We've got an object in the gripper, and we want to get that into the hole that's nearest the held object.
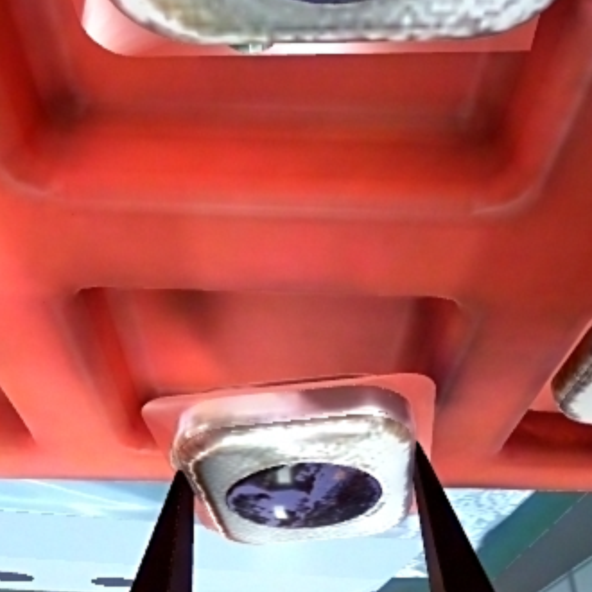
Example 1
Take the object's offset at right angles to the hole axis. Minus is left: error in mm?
6 mm
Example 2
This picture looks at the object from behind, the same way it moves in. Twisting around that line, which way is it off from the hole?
Counterclockwise.
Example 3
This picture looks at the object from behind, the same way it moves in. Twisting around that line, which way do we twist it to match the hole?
Clockwise.
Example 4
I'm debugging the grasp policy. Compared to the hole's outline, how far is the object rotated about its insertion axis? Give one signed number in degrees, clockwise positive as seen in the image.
-8.7°
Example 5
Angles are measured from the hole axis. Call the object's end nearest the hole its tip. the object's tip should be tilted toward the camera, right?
yes
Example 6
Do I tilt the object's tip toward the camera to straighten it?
Yes.
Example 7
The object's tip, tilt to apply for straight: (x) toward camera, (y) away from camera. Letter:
x
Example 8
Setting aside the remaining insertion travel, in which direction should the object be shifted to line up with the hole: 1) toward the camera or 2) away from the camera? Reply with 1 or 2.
1
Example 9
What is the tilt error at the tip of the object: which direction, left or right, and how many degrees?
Left, 3.1°
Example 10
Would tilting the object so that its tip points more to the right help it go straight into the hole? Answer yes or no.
yes
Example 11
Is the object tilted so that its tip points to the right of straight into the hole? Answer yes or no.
no
